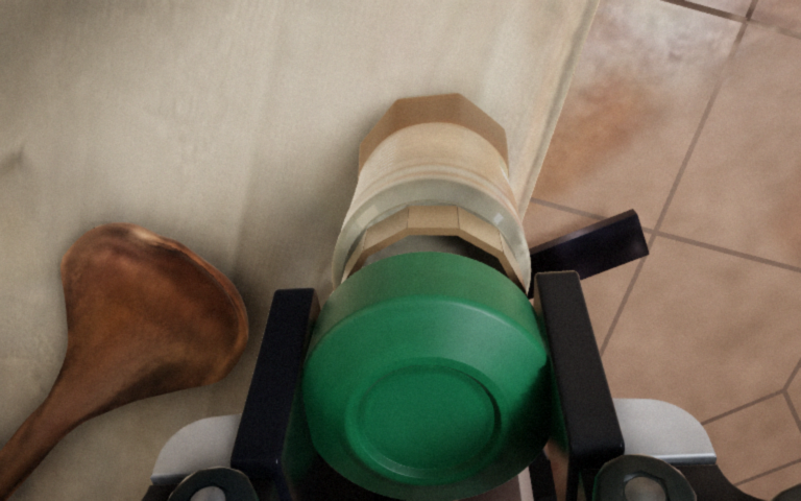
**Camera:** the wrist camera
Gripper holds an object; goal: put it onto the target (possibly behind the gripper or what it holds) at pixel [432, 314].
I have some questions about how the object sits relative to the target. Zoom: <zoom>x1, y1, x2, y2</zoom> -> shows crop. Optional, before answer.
<zoom>230, 120, 580, 470</zoom>
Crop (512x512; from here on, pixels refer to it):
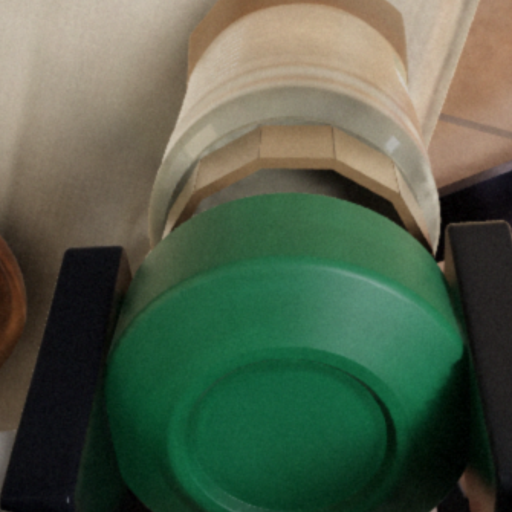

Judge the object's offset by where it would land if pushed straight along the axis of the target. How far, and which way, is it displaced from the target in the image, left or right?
0.8 mm left

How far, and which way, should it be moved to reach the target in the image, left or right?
0.8 mm right

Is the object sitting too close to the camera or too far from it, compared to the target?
Too far

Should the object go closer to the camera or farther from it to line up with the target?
Closer

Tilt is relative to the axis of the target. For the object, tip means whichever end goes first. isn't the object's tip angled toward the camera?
yes

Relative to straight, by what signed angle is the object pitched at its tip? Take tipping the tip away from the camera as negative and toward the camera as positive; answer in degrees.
+4°
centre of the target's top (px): (295, 284)
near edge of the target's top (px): (296, 155)
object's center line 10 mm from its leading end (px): (288, 393)
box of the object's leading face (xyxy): [121, 190, 459, 469]
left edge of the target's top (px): (157, 283)
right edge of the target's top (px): (435, 285)
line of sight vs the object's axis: 36°
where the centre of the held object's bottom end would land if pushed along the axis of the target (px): (289, 307)
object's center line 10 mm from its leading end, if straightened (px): (288, 388)
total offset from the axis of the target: 3.4 mm
